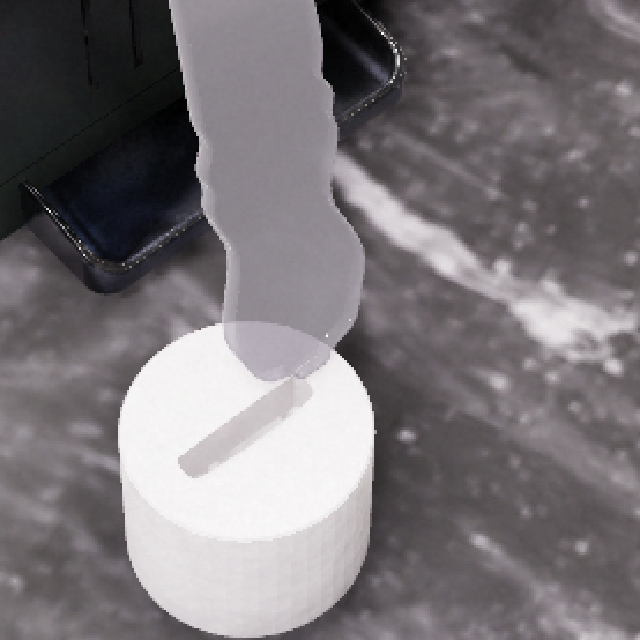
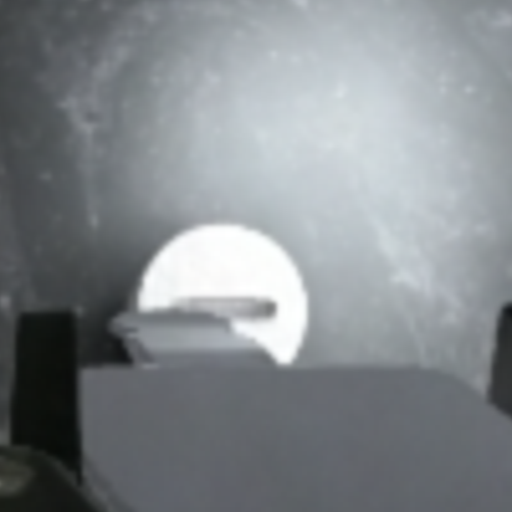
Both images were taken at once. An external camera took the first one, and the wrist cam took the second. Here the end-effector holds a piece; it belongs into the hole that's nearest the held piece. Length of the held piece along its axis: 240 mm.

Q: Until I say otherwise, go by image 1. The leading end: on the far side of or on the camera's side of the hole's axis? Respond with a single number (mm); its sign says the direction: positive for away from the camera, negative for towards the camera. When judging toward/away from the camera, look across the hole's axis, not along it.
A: 10.5

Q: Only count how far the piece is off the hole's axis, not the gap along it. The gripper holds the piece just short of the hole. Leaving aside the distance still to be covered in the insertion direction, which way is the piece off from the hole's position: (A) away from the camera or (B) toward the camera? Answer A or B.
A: A

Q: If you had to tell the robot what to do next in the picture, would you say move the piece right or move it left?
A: I'd say move it left.

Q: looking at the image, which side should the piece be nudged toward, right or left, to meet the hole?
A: left

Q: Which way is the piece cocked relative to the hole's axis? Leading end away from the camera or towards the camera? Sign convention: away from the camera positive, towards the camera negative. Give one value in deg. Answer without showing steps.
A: -10
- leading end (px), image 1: [311, 369]
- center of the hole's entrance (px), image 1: [247, 427]
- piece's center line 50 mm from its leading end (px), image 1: [272, 156]
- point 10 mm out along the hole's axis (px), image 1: [246, 395]
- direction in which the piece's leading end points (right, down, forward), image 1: [0.06, 0.70, 0.71]
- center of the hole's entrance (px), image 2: [223, 308]
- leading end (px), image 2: [163, 314]
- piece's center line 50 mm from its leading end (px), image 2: [190, 339]
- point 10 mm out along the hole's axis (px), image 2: [230, 303]
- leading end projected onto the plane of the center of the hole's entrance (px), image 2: [162, 314]
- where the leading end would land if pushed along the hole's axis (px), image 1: [311, 372]
